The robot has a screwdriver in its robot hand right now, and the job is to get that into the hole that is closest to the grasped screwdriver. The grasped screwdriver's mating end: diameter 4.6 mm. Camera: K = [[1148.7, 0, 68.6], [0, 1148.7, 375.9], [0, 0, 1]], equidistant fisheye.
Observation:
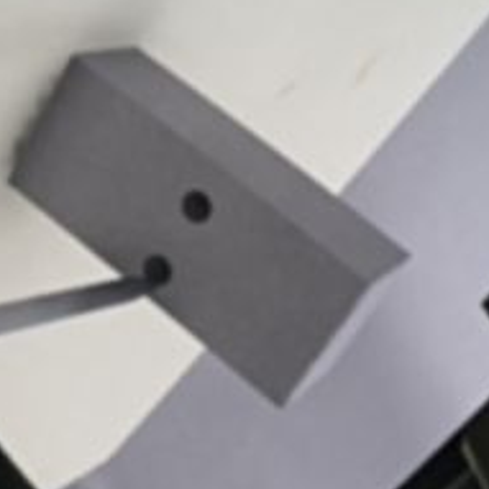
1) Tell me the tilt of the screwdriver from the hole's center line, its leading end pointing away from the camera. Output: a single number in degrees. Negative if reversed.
-1.0
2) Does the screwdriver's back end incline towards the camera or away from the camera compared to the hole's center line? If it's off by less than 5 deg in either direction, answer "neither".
neither
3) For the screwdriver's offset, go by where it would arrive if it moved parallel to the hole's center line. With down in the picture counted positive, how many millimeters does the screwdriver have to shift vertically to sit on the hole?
-2 mm
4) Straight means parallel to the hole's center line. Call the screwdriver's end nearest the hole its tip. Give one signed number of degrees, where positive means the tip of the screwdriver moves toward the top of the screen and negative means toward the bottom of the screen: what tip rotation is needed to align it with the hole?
6.8
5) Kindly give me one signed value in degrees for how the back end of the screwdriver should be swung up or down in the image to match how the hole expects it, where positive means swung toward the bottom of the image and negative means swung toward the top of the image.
+6.8°
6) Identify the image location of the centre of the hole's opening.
(157, 270)
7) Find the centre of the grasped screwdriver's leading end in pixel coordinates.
(155, 283)
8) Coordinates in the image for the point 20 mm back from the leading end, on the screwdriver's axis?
(91, 298)
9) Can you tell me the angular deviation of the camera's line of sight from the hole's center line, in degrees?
31.2
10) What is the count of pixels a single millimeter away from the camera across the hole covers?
4.8
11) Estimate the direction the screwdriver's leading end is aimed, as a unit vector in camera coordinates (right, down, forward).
[0.59, -0.19, 0.78]
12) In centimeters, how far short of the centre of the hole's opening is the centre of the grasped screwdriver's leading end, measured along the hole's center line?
0.2 cm
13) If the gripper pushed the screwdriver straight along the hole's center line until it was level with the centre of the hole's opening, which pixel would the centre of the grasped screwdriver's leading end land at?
(160, 281)
